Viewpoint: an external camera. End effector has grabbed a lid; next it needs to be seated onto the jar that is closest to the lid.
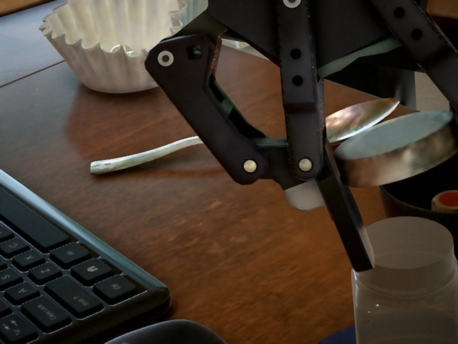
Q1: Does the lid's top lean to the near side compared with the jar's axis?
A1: No

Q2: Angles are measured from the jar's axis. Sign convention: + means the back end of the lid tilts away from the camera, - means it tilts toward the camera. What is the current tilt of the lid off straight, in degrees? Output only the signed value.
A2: +13

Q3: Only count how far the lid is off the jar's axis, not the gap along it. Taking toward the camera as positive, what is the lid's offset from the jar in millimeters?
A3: 9 mm

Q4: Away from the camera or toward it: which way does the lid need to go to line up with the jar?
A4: away

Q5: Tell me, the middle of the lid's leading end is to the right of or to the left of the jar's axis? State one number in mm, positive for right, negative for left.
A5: 1

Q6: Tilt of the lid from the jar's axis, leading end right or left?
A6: Right

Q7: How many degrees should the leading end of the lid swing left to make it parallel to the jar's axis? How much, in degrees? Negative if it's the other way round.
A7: 15

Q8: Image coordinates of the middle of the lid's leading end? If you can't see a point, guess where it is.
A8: (402, 161)

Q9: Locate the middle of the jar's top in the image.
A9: (404, 241)

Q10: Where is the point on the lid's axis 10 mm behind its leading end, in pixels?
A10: (393, 135)

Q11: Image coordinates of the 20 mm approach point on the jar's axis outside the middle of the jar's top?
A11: (401, 195)

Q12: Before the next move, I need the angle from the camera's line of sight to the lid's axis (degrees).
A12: 74

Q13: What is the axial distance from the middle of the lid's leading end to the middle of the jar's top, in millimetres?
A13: 39

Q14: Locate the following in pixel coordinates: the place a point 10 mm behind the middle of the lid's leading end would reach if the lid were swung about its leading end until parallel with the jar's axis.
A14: (400, 135)

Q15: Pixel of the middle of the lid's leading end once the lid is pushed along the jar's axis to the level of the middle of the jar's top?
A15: (407, 253)

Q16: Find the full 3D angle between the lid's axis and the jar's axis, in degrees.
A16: 20
